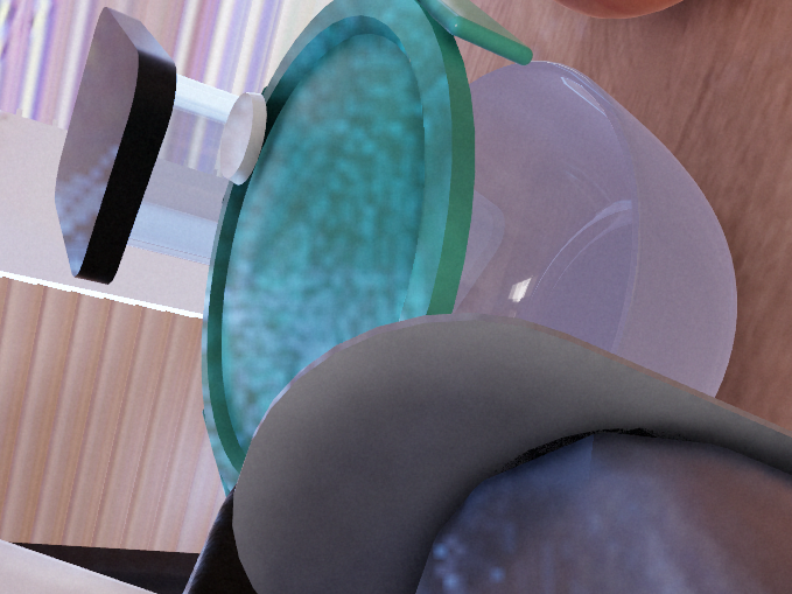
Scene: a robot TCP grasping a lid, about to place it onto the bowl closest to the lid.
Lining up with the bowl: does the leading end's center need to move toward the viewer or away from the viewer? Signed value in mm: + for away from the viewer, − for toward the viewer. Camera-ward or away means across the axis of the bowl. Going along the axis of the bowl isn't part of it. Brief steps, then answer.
Leading end at [368, 279], bowl at [454, 300]
Gap along the axis ≈ 26.7 mm
Pushed straight on, it lands at [442, 298]
Its miss has a component of 12.2 px away from the viewer
Scale that way ≈ 1.86 px/mm
Offset = 12.2 / 1.86 = 6.6 mm
So: -6.6
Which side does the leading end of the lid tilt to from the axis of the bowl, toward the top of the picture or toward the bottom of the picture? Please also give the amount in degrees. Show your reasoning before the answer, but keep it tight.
Leading end at [368, 279]
30 mm back along its center line: [274, 256]
If it were straight, that would be at [274, 254]
The difference has a component of 1.3 px toward the bottom of the picture
At about 3.75 px/mm, that's 1.3 / 3.75 = 0.3 mm
Its tail end leans asin(0.3 / 30) = 1° that way, so its leading end points toward the top of the picture
So: 1° up
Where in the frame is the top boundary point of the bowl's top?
[521, 59]
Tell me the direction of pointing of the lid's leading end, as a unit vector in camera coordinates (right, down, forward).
[0.86, 0.11, 0.50]
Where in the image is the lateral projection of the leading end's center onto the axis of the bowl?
[379, 281]
